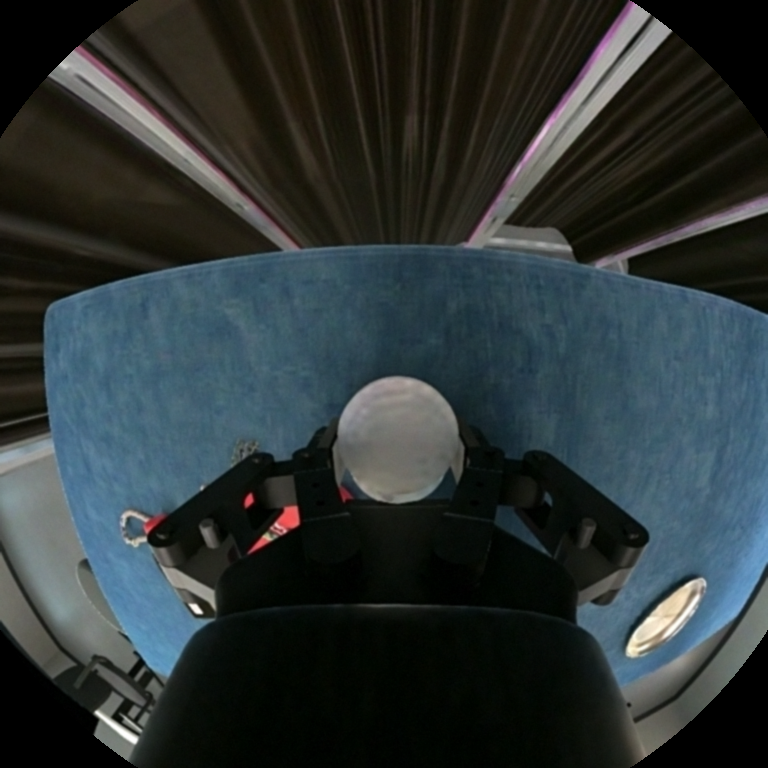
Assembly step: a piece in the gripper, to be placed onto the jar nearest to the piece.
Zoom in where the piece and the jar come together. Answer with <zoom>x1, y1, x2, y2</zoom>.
<zoom>220, 300, 500, 580</zoom>
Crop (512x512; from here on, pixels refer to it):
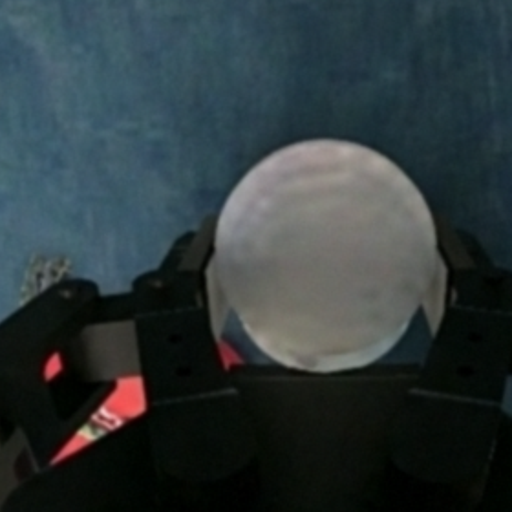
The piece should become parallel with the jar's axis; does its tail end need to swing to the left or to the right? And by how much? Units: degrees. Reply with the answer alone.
0.1 degrees left
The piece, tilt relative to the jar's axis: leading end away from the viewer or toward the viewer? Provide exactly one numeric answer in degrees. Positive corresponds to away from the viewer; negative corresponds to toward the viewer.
0.0
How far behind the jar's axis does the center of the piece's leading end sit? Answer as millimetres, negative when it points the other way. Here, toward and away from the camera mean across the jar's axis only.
-15
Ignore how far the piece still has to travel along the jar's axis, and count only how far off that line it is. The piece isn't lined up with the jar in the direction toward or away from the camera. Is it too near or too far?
Too near
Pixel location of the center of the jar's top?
[325, 293]
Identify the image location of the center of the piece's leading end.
[325, 244]
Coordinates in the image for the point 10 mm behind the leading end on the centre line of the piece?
[325, 256]
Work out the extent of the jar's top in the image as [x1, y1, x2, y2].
[233, 203, 417, 374]
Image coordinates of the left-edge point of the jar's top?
[233, 291]
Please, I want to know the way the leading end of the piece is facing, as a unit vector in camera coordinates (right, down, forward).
[0.05, -0.12, 0.99]
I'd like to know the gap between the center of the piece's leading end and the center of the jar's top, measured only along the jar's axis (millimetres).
5
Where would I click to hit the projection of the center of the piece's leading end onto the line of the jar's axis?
[325, 300]
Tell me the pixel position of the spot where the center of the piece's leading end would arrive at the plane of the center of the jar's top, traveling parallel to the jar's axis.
[325, 239]
